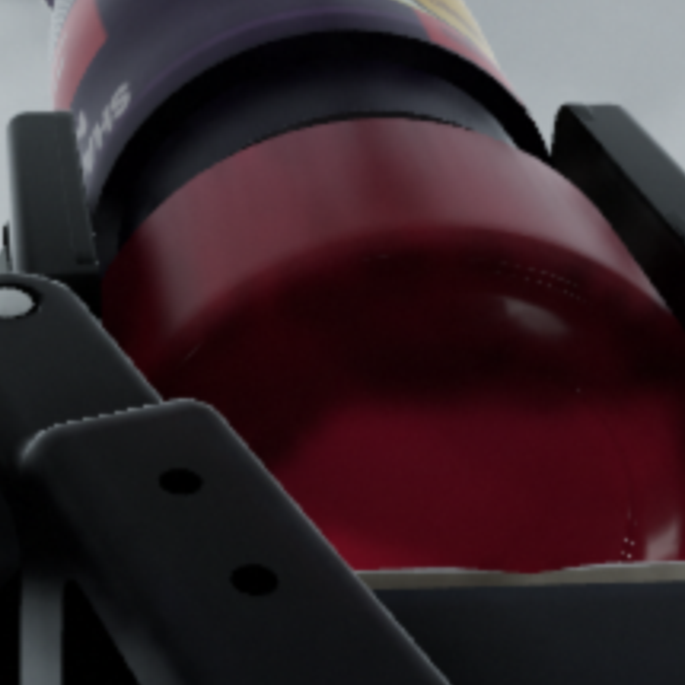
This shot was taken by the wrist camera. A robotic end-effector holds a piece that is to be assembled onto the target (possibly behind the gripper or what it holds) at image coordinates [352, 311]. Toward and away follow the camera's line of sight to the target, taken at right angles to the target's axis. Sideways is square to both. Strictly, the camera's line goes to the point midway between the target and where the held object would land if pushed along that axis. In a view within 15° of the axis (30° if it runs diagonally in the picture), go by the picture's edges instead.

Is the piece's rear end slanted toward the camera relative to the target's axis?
Yes
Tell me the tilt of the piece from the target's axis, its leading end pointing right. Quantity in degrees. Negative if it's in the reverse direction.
1
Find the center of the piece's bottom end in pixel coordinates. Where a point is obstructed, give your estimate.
(360, 382)
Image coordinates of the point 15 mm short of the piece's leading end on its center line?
(400, 484)
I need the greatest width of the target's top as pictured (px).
452
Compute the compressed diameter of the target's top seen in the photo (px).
369
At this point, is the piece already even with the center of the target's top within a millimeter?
No
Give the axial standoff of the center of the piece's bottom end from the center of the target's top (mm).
10.9
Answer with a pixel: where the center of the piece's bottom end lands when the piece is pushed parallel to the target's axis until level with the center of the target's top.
(332, 313)
